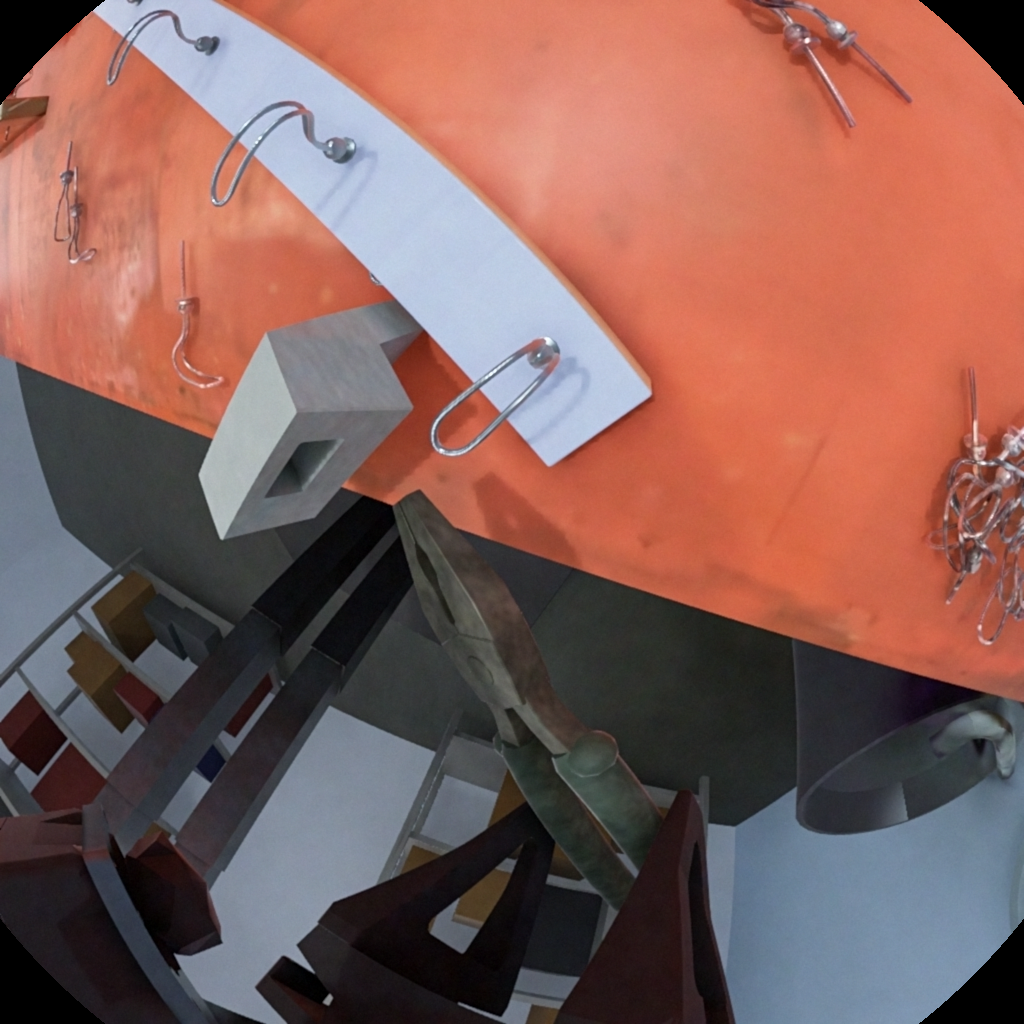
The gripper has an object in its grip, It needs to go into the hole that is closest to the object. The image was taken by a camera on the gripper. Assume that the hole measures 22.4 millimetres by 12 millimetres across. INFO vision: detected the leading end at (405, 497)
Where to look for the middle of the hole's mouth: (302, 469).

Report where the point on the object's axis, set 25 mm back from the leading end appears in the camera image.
(456, 591)
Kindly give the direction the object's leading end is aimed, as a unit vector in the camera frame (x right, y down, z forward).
[-0.47, -0.88, -0.05]
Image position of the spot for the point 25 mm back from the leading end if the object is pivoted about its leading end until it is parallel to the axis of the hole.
(457, 592)
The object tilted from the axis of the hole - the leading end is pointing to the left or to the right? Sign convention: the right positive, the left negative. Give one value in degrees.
-0.5
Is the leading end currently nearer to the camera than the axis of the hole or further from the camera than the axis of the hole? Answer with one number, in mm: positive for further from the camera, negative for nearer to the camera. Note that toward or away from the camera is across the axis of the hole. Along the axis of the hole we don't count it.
+6.5
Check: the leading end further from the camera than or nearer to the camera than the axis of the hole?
Further
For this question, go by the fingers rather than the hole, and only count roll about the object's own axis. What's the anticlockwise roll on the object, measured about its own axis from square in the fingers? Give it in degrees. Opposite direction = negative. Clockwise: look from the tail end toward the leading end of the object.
+17.2
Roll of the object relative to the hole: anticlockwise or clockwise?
Anticlockwise
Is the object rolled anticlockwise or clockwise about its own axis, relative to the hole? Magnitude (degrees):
Anticlockwise, 18.3°
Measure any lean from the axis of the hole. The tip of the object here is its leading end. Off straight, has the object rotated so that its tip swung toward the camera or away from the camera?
Toward the camera
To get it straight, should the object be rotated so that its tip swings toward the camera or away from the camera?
Away from the camera
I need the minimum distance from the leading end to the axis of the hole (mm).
19.9 mm
